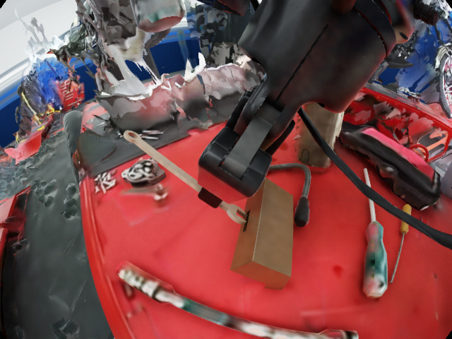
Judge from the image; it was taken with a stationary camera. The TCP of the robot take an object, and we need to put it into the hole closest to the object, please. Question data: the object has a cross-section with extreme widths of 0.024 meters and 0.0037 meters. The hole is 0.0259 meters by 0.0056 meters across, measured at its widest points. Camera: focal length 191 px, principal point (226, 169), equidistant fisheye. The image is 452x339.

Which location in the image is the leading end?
(245, 219)

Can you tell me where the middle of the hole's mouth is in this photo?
(246, 220)

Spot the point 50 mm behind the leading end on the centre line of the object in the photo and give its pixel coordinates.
(204, 190)

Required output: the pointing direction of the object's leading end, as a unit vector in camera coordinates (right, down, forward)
[0.81, 0.58, 0.03]

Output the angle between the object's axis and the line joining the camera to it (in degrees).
74.4 degrees

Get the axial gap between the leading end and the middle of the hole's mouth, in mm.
1 mm

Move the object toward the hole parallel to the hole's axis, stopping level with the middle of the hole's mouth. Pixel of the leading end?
(246, 220)

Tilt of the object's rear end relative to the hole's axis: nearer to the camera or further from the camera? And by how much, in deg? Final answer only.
further, 6.6 degrees

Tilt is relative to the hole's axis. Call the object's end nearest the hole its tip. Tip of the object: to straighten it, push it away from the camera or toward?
Away

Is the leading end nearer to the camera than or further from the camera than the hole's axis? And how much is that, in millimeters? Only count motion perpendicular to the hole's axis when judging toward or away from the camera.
Unclear from this view: probably between 7 mm nearer and 4 mm further. I'd look again from closer, or from another side.

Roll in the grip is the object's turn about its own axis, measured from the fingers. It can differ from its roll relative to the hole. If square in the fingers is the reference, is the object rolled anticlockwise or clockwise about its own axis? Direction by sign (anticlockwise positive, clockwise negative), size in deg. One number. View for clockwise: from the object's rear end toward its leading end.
21.5

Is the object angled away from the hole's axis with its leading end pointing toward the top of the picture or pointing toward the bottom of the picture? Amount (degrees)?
down, 4.7 degrees

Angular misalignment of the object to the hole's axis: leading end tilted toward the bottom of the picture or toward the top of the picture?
down

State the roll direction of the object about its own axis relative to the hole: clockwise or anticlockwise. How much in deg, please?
anticlockwise, 21.6 degrees

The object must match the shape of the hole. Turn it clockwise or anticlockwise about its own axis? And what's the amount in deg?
clockwise, 21.6 degrees
